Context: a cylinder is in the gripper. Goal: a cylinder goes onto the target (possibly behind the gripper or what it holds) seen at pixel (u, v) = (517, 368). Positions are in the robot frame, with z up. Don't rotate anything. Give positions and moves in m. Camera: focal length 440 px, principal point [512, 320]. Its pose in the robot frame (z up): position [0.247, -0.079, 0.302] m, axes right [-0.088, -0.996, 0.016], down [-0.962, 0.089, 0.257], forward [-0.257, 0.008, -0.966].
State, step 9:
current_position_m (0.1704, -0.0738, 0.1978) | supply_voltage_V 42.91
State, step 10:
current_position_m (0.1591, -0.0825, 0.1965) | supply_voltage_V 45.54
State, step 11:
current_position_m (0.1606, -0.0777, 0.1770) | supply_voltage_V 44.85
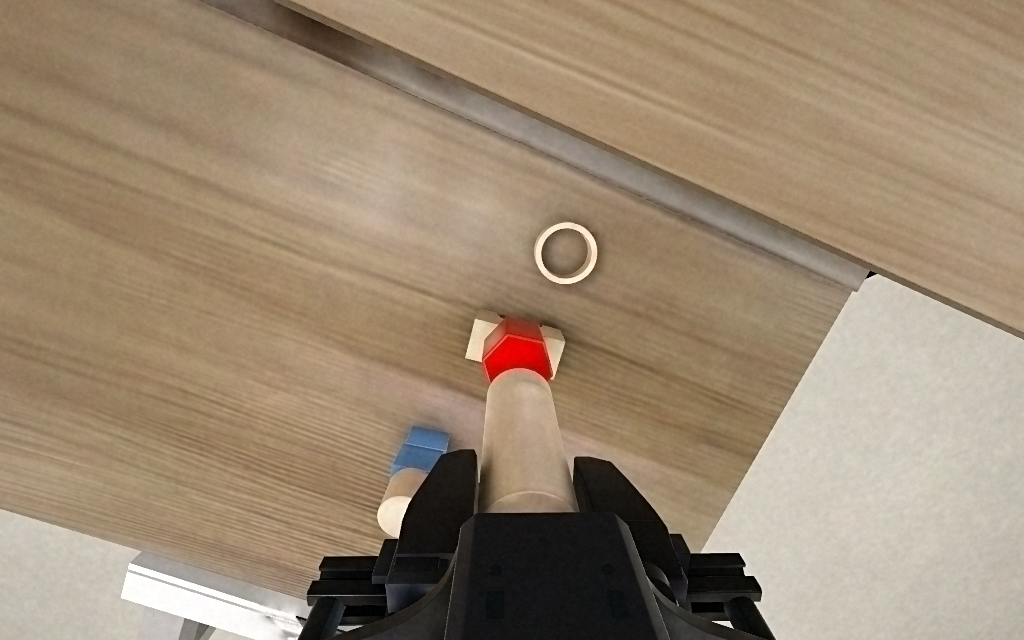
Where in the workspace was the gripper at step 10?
(0.1591, -0.0825, 0.1965)
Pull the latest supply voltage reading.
44.85 V
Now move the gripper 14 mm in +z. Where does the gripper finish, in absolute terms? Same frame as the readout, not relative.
(0.1606, -0.0777, 0.1910)
